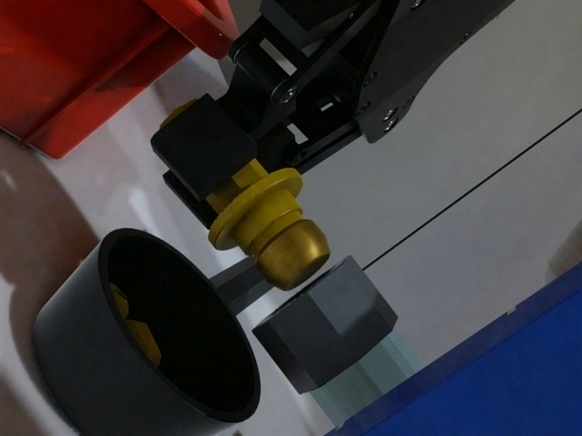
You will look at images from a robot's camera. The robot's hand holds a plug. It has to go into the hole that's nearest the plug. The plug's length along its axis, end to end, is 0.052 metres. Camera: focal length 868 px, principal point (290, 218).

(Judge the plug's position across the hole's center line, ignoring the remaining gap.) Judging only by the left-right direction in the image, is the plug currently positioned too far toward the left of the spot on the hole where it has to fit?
No

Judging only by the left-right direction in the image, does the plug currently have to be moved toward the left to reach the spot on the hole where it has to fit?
Yes

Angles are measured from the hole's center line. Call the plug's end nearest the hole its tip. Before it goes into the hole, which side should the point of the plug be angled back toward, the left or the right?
It should be angled back toward the left.

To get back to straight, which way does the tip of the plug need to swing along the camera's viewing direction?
Away from the camera
